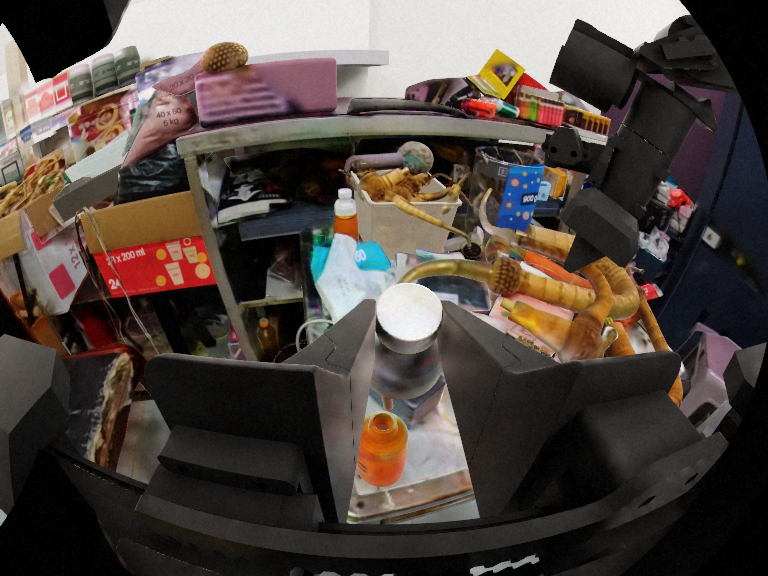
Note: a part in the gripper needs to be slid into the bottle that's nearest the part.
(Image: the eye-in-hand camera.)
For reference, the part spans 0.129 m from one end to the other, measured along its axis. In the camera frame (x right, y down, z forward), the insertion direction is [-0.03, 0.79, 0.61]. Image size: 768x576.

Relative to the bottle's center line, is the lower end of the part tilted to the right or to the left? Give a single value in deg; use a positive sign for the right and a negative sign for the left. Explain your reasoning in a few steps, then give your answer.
Lower end at (388, 406)
50 mm back along its center line: (392, 383)
If it were straight, that would be at (391, 360)
The difference has a component of 1.9 px to the right
At about 1.81 px/mm, that's 1.9 / 1.81 = 1.0 mm
Its rear end leans asin(1.0 / 50) = 1° that way, so its lower end points to the left
=> -1
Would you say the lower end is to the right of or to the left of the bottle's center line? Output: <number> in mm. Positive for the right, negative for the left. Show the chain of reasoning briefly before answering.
Lower end at (388, 406), bottle at (383, 421)
Gap along the axis ≈ 24.0 mm
Pushed straight in, it lands at (387, 422)
Its miss has a component of 3.9 px to the right
Scale that way ≈ 1.35 px/mm
Offset = 3.9 / 1.35 = 2.9 mm
=> 2.9
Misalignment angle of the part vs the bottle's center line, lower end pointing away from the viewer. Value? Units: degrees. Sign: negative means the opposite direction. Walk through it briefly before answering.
Lower end at (388, 406)
50 mm back along its center line: (392, 383)
If it were straight, that would be at (391, 360)
The difference has a component of 20.5 px toward the viewer
At about 1.43 px/mm, that's 20.5 / 1.43 = 14.3 mm
Its rear end leans asin(14.3 / 50) = 17° that way, so its lower end points away from the viewer
=> 17
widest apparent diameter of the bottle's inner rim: 20 px
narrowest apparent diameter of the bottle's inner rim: 17 px
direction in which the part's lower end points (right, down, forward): [-0.03, 0.58, 0.82]
